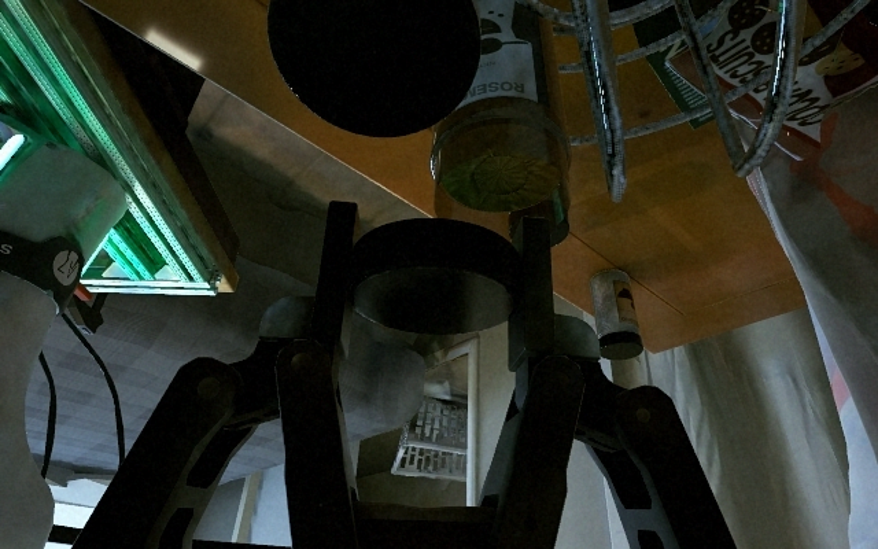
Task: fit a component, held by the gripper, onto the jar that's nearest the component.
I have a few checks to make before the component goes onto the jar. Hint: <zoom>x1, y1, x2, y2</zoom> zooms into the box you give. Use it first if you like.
<zoom>260, 50, 620, 410</zoom>
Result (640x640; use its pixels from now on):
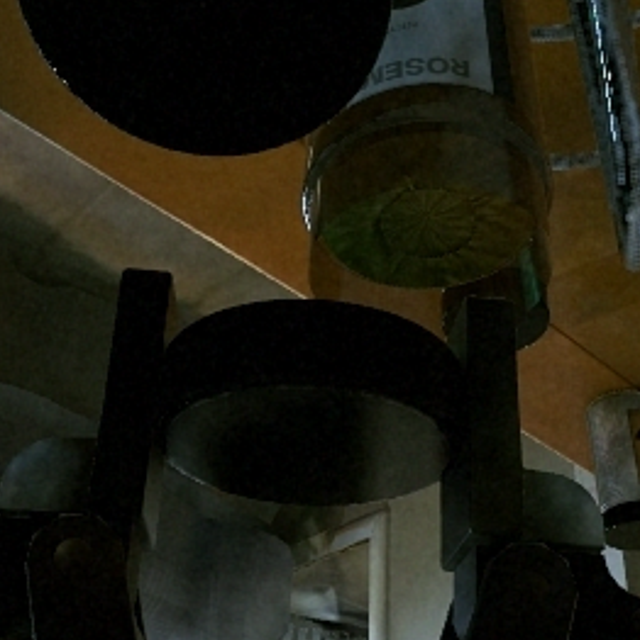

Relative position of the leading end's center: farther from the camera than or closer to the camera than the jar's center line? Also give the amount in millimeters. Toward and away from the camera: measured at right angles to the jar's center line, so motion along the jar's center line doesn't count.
closer, 1.2 mm

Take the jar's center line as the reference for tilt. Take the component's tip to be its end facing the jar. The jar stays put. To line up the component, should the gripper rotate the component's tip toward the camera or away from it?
Rotate the tip 6° away from the camera.

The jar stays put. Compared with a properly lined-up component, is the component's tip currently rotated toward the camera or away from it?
The tip is rotated 6° toward the camera.
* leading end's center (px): [312, 378]
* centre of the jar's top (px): [426, 218]
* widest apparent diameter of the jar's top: 220 px
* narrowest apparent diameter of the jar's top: 155 px
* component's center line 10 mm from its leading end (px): [309, 438]
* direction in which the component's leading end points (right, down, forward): [0.04, -0.89, 0.46]
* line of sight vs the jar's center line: 46 deg
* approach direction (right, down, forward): [0.04, -0.83, 0.55]
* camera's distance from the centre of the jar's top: 16.6 cm
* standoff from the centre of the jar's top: 34.6 mm
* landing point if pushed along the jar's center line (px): [320, 213]
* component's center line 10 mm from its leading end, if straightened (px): [309, 435]
